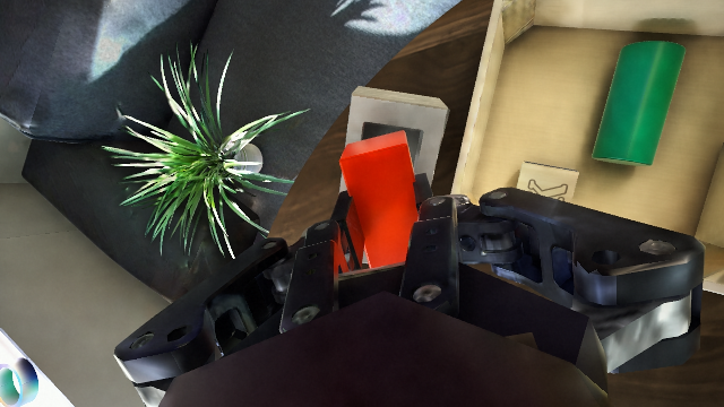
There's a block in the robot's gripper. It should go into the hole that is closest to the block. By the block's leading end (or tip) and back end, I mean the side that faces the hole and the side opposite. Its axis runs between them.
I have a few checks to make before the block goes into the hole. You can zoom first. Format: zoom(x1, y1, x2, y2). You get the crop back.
zoom(290, 80, 500, 290)
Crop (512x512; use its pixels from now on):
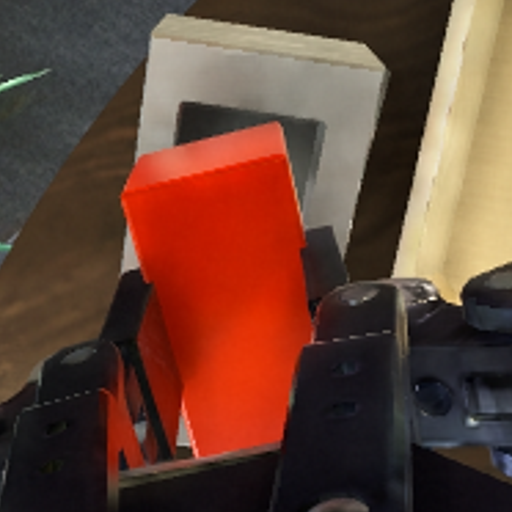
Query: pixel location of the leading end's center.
(242, 276)
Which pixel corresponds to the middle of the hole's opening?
(229, 250)
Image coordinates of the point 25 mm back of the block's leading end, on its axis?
(239, 323)
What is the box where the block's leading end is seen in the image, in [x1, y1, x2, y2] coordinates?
[136, 119, 340, 415]
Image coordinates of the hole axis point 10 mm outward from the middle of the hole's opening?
(228, 266)
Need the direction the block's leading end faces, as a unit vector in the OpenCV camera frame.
[0.08, -0.36, 0.93]
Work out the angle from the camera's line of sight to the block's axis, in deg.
20°
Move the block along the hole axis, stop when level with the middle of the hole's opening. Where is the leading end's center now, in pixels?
(242, 259)
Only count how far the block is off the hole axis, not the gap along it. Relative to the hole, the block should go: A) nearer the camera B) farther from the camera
A
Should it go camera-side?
Yes.
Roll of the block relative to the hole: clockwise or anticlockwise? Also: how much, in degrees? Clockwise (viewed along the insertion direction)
anticlockwise, 23°
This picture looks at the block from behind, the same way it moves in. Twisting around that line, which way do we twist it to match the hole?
Clockwise.
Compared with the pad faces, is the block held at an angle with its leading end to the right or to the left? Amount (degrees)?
right, 1°
